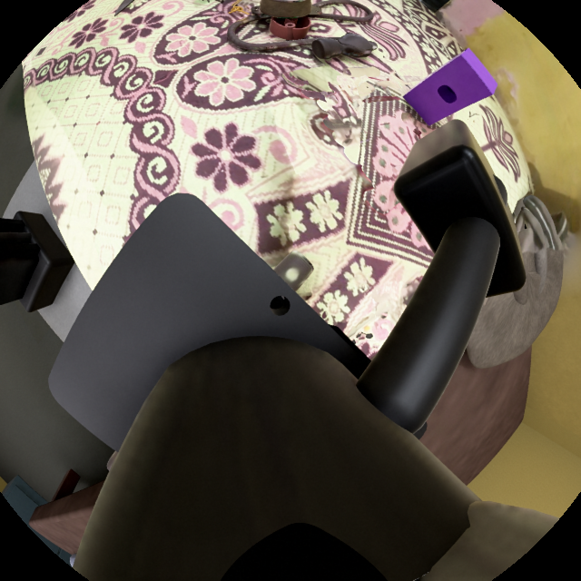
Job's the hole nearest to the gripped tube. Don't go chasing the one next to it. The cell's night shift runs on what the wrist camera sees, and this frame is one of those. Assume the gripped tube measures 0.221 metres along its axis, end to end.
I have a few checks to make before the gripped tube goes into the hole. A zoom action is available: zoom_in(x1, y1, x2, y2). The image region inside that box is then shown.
zoom_in(230, 40, 510, 320)
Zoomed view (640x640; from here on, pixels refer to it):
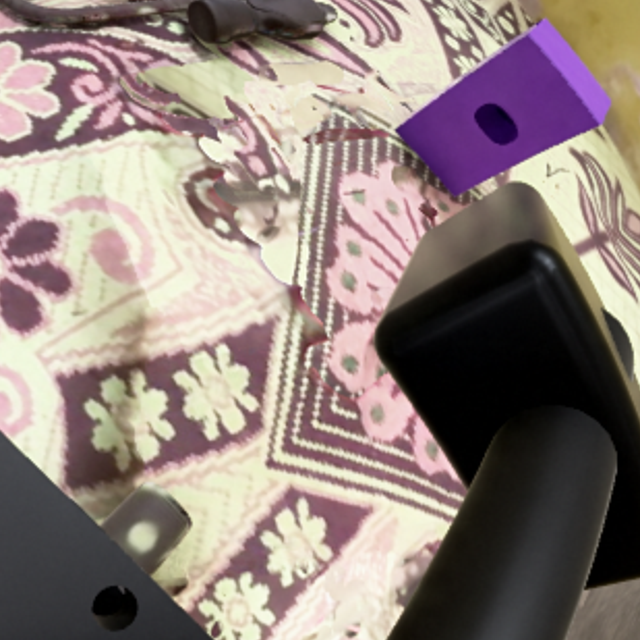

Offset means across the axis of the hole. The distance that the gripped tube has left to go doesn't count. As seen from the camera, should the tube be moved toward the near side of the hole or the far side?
near

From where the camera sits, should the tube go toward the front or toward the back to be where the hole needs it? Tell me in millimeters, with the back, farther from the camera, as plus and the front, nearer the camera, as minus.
-14.0 mm

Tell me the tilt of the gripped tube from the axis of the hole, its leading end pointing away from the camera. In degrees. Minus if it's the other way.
8
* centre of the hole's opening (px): (496, 124)
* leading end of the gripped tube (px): (169, 502)
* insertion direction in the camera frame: [0.63, -0.78, 0.02]
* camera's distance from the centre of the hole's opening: 28.3 cm
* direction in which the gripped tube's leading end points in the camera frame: [0.66, -0.73, 0.16]
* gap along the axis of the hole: 222.0 mm
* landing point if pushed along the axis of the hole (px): (473, 135)
